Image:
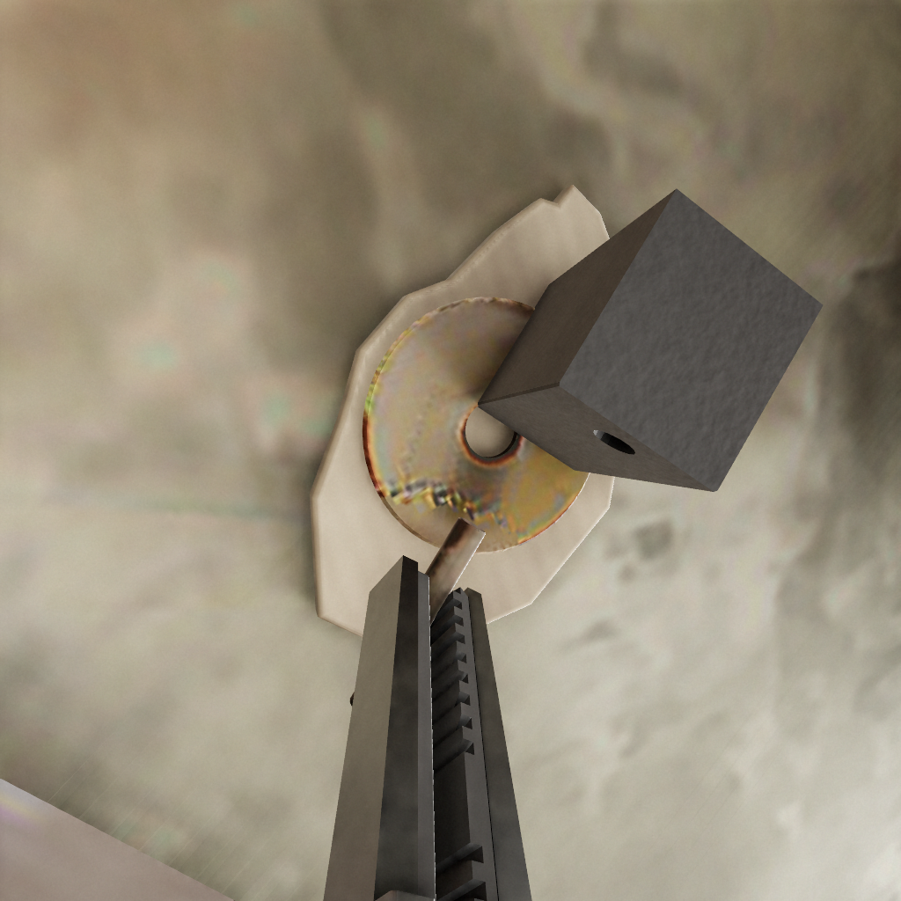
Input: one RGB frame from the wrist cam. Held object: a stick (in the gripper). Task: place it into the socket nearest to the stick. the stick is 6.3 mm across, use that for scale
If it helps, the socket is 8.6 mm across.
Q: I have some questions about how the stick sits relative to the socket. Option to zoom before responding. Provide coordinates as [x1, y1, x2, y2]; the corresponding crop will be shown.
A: [380, 340, 690, 650]
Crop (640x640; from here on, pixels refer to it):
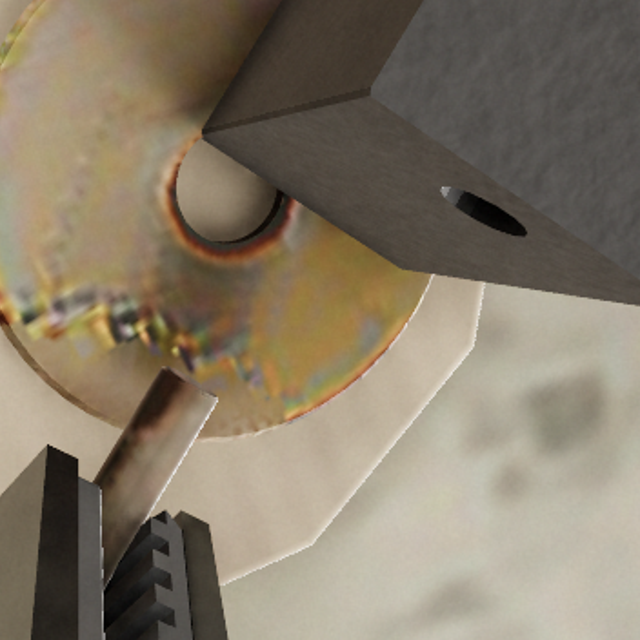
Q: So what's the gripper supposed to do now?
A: Swing the stick's tail end 5° toward the viewer, pivoting on its leading end. Shift the stick 15.2 mm to the right and 6.5 mm toward the viewer. Then guide it straight in.
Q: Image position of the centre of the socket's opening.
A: (483, 211)
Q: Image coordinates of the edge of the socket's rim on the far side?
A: (474, 219)
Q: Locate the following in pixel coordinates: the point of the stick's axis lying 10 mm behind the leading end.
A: (138, 468)
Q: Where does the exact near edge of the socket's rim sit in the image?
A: (492, 203)
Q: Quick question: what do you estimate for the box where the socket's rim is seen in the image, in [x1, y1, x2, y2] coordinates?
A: [440, 186, 526, 236]
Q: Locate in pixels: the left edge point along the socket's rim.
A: (440, 187)
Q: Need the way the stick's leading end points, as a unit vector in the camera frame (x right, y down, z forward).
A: [0.51, -0.86, -0.01]
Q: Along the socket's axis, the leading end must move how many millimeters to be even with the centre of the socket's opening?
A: 27.3 mm
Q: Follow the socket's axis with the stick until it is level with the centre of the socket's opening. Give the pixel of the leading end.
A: (333, 145)
